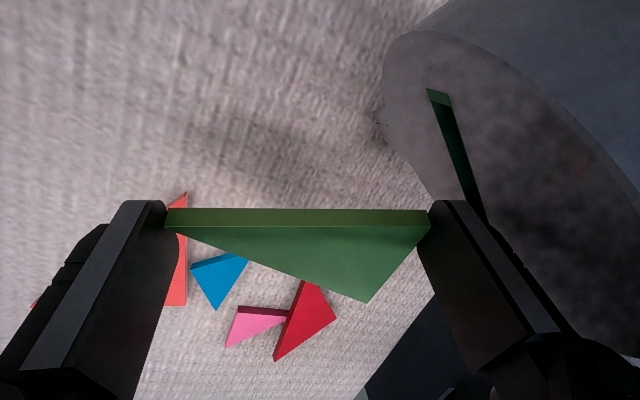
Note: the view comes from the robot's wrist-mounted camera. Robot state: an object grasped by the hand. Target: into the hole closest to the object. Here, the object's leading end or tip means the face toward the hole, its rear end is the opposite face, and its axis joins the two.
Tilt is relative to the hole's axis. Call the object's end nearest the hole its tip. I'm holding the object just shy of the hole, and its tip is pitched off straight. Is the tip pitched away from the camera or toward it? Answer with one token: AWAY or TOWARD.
TOWARD
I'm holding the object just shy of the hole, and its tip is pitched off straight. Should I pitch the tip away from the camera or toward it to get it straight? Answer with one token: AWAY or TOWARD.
AWAY
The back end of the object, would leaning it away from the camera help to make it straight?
No
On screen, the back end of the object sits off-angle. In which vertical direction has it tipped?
Up
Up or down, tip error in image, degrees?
Down 10°
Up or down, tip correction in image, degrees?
Up 10°
